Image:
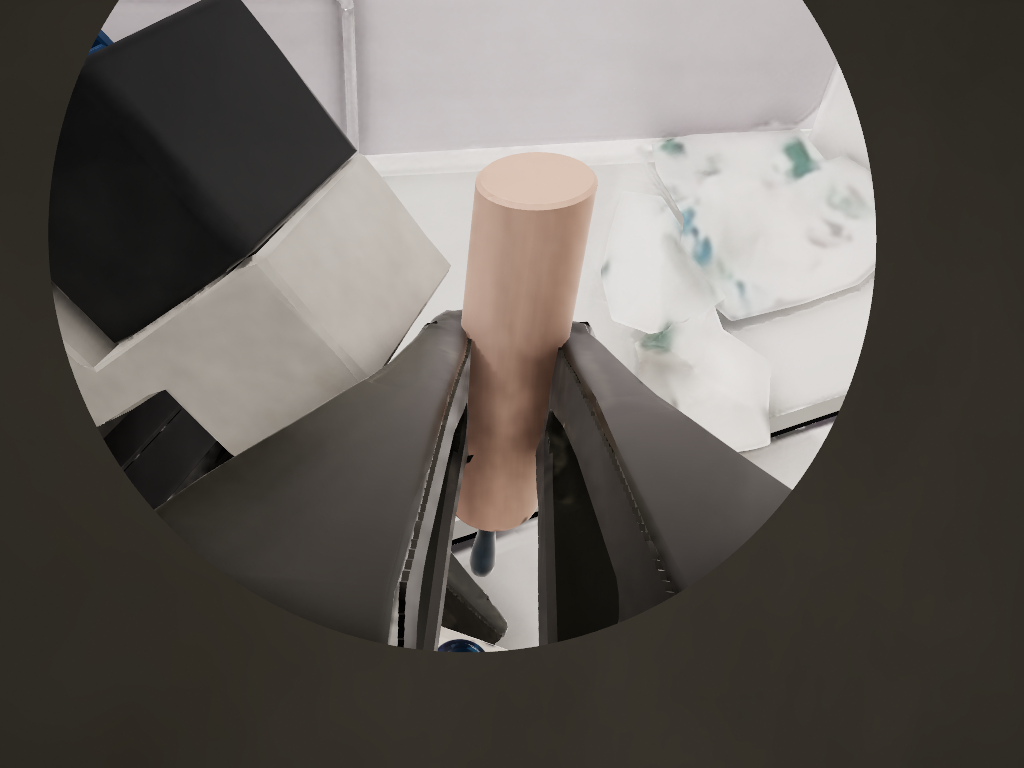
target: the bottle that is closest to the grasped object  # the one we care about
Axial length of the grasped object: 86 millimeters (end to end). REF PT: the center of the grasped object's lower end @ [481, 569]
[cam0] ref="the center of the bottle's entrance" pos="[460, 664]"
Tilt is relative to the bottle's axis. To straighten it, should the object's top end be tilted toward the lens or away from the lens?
Away from the lens, 6 degrees.
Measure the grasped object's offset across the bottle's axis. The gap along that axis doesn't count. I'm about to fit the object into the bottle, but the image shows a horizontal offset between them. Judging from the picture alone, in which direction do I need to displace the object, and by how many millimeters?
Left, 1.4 mm.
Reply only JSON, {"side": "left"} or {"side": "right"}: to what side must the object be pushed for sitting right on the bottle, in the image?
{"side": "left"}
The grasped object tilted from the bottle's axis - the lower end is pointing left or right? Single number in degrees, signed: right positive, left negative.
0
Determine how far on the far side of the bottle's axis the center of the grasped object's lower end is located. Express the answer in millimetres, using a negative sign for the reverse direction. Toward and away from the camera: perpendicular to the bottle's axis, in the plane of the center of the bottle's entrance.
12.5
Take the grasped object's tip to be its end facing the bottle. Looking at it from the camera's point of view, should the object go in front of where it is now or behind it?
front
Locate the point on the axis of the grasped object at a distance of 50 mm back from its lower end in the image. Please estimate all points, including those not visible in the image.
[506, 389]
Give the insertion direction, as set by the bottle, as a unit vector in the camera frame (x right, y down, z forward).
[-0.11, 0.74, 0.66]
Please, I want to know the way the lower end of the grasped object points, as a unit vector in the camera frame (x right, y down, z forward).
[-0.10, 0.67, 0.74]
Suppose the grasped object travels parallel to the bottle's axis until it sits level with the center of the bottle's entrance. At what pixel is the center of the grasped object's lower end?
[475, 606]
